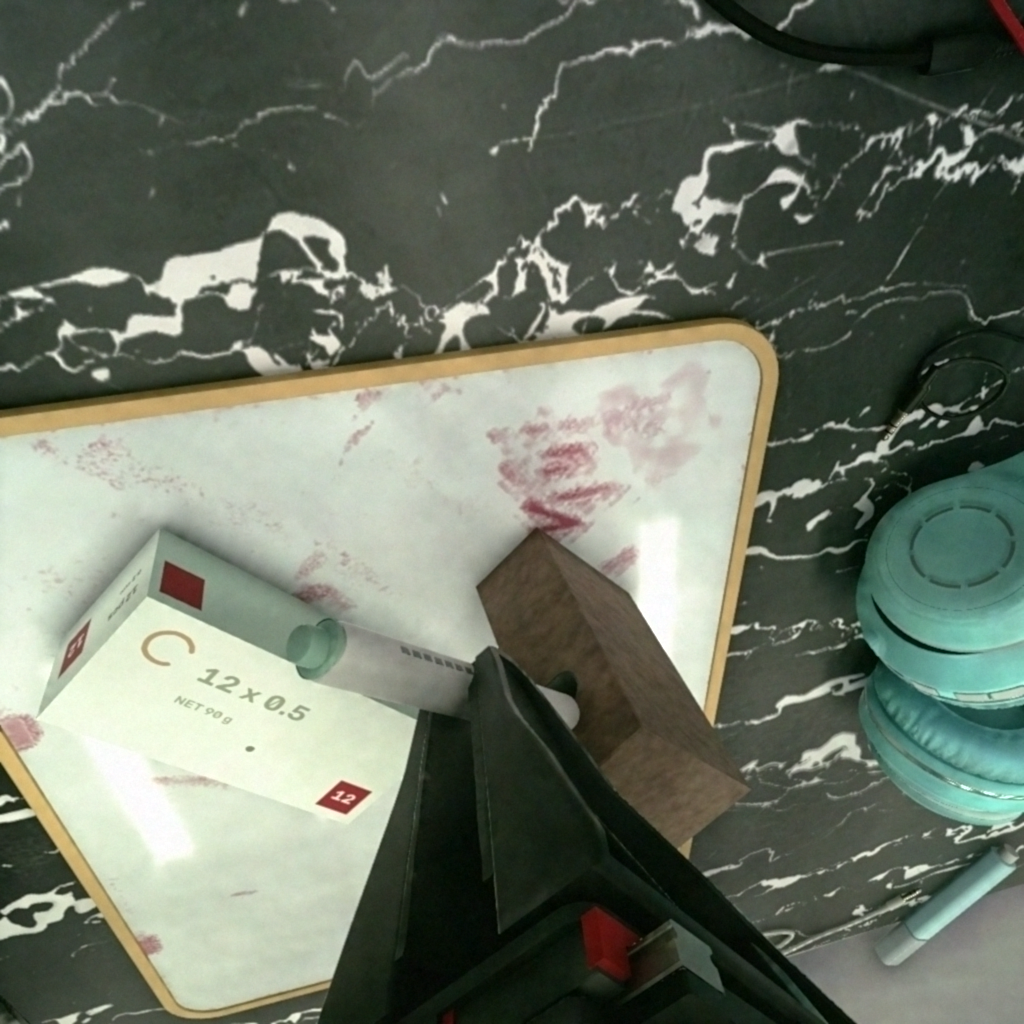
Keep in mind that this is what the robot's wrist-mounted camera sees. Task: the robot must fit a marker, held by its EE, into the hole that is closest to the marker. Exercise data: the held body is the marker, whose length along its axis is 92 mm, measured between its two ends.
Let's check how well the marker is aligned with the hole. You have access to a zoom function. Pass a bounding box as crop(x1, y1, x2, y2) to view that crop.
crop(480, 610, 640, 770)
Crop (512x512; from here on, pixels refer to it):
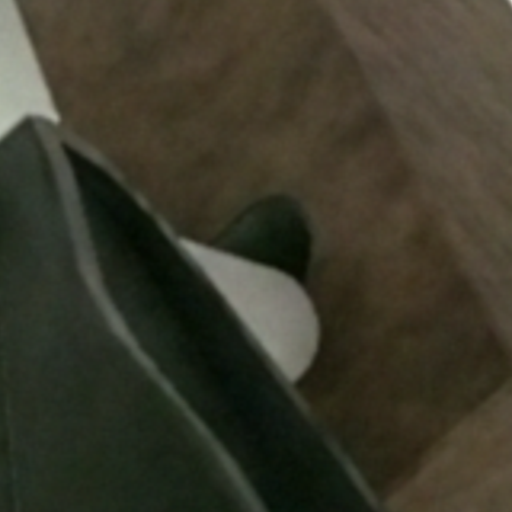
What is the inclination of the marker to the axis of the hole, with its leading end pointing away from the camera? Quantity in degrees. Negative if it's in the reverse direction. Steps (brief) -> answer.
Leading end at (260, 347)
10 mm back along its center line: (195, 328)
If it were straight, that would be at (184, 306)
The difference has a component of 17.3 px toward the camera
At about 8.22 px/mm, that's 17.3 / 8.22 = 2.1 mm
Its rear end leans asin(2.1 / 10) = 12° that way, so its leading end points away from the camera
Answer: 12
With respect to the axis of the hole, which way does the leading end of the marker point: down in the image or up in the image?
Up
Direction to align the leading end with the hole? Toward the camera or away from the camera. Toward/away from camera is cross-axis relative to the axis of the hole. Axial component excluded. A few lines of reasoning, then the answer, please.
Leading end at (260, 347), hole at (249, 272)
Gap along the axis ≈ 2.5 mm
Pushed straight in, it lands at (279, 357)
Its miss has a component of 64.7 px toward the camera
Scale that way ≈ 8.03 px/mm
Offset = 64.7 / 8.03 = 8.1 mm
Answer: Away
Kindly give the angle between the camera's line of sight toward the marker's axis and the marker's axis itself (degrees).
34
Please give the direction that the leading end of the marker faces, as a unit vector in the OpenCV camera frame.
[0.59, 0.35, 0.73]
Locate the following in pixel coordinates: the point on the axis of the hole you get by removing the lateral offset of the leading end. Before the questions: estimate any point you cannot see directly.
(231, 263)
